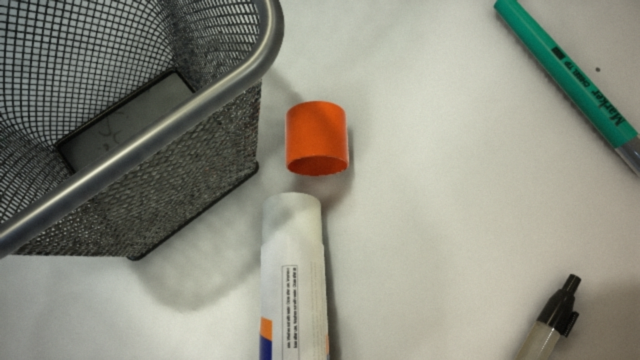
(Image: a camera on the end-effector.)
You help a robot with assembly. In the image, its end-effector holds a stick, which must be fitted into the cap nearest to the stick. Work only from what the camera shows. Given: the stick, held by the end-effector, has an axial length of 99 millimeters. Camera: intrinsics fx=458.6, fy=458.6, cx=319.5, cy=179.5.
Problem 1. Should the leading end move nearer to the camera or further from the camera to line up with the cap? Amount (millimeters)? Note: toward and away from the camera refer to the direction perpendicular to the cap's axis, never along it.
nearer, 5.0 mm
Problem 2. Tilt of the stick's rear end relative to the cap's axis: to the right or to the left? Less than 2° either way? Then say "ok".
ok
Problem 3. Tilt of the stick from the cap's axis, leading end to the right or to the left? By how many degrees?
0°
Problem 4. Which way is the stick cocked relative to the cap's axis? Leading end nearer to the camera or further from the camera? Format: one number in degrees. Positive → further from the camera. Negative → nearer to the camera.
+12
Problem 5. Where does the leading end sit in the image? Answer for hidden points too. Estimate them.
(291, 205)
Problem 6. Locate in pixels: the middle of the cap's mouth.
(317, 166)
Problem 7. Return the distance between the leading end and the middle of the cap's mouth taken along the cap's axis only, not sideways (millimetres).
16.0 mm
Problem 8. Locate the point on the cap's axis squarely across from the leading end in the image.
(318, 202)
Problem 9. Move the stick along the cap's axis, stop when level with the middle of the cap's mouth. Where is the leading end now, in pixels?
(291, 170)
